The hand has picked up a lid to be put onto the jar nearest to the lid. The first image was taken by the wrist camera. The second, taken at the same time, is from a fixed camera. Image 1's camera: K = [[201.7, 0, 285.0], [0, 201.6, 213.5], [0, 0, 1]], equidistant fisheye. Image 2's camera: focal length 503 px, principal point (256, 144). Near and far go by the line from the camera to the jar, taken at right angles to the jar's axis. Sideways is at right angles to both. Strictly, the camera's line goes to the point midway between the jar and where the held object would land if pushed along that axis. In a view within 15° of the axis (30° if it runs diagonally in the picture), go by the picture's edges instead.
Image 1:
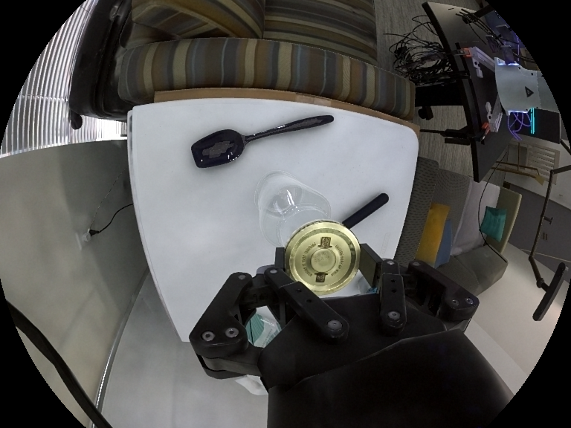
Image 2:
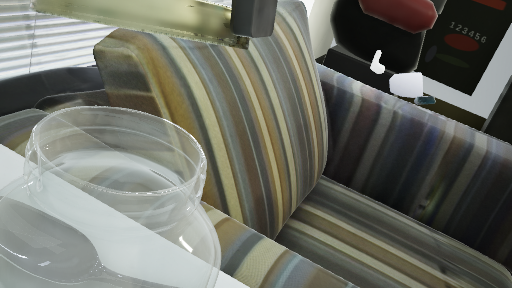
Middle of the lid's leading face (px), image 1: (321, 256)
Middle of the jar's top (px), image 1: (307, 235)
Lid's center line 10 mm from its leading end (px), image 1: (323, 260)
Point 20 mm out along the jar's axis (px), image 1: (314, 245)
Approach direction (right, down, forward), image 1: [-0.22, -0.35, 0.91]
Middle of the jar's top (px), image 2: (124, 144)
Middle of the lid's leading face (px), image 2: (144, 31)
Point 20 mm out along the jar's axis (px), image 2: (134, 92)
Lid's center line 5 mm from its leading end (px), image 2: (146, 14)
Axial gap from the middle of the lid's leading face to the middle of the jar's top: 40.6 mm
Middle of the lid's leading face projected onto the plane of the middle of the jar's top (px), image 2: (122, 143)
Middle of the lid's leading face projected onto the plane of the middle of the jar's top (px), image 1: (306, 235)
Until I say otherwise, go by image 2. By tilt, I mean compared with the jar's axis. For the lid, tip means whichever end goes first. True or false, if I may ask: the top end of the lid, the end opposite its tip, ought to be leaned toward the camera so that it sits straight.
True
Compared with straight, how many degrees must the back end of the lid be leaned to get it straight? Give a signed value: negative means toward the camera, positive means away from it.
-17°
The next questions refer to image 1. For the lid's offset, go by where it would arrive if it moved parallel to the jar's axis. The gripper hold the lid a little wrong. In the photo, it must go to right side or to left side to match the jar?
Right side
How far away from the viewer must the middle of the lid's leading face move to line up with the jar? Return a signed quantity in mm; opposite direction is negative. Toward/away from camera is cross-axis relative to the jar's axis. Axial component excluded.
0.6
